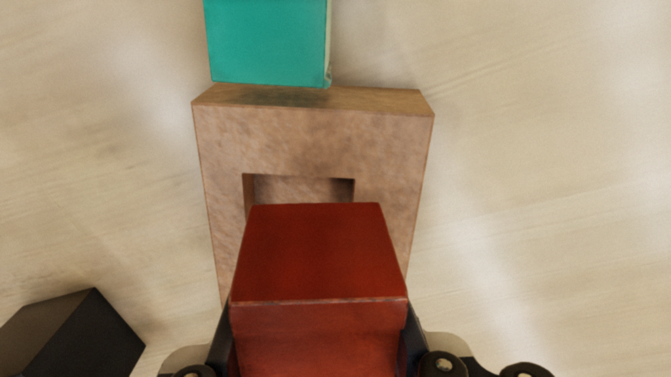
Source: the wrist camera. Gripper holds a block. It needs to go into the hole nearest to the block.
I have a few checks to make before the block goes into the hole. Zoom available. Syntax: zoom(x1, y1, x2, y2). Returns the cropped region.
zoom(90, 17, 450, 377)
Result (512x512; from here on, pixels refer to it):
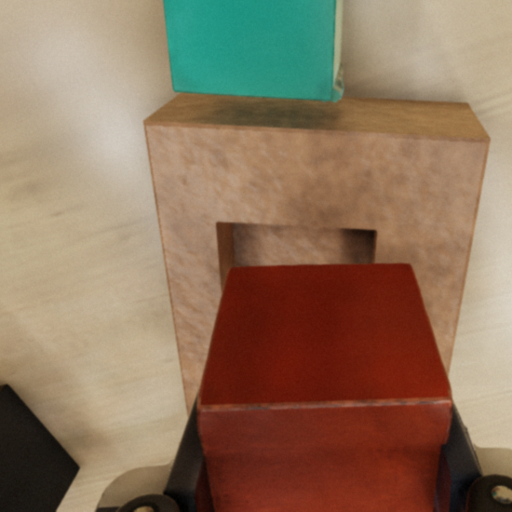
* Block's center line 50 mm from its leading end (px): (324, 484)
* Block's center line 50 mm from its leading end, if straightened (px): (302, 482)
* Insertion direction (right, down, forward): [0.04, -0.48, 0.87]
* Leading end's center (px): (321, 334)

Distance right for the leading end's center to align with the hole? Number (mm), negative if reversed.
-10.2
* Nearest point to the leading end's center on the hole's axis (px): (286, 338)
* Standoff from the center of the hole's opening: 24.6 mm
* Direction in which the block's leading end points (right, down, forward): [-0.06, -0.50, 0.87]

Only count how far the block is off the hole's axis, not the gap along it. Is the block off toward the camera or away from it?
toward
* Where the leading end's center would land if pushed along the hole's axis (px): (327, 287)

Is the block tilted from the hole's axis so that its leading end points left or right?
Left

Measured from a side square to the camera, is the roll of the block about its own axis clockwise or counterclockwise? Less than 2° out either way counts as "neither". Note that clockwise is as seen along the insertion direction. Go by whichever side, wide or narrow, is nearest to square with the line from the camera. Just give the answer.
neither

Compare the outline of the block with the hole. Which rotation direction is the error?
Counterclockwise
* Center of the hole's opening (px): (296, 292)
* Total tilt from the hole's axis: 6°
